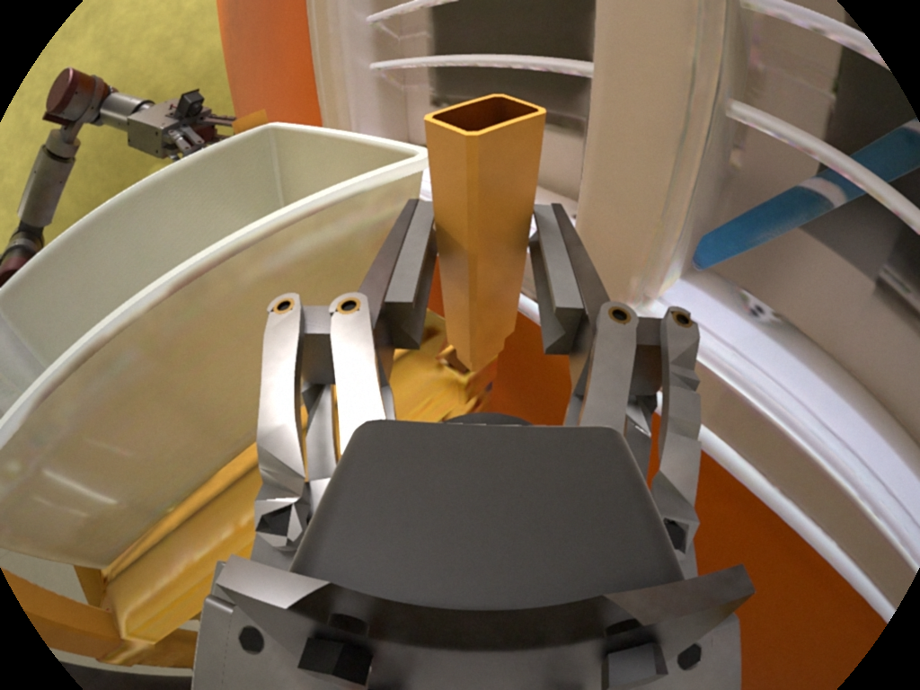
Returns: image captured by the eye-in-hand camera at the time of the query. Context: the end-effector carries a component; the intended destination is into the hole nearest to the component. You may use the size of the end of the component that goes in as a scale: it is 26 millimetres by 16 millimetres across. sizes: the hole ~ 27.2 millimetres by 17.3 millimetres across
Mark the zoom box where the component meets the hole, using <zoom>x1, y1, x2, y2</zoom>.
<zoom>340, 190, 610, 460</zoom>
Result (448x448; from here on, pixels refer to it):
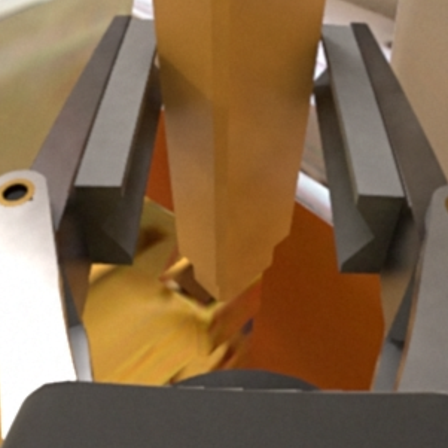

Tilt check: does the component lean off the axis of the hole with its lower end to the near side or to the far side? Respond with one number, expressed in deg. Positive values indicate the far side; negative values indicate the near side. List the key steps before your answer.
If it were straight, the component would be seen about 43° from end-on
It's seen about 30° from end-on
Its upper end leans 43 - 30 = 13° to the near side, so its lower end points to the far side
=> 13

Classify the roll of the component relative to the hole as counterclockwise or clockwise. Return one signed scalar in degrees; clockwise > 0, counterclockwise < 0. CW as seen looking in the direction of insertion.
5

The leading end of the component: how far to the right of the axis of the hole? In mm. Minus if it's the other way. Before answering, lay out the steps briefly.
Lower end at x=233, y=268, hole at x=210, y=270
Gap along the axis ≈ 9.2 mm
Pushed straight in, it lands at x=233, y=285
Its miss has a component of 22.9 px right
Scale that way ≈ 2.67 px/mm
Offset = 22.9 / 2.67 = 8.6 mm
=> 8.6

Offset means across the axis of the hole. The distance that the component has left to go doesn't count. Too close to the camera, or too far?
Too close.

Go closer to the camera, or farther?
Farther.
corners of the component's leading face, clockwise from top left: x=191, y=275, x=244, y=234, x=274, y=261, x=222, y=305
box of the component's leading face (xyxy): [191, 234, 274, 305]
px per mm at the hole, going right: 2.6
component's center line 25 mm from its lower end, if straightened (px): x=234, y=216
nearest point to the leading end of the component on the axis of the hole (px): x=210, y=253
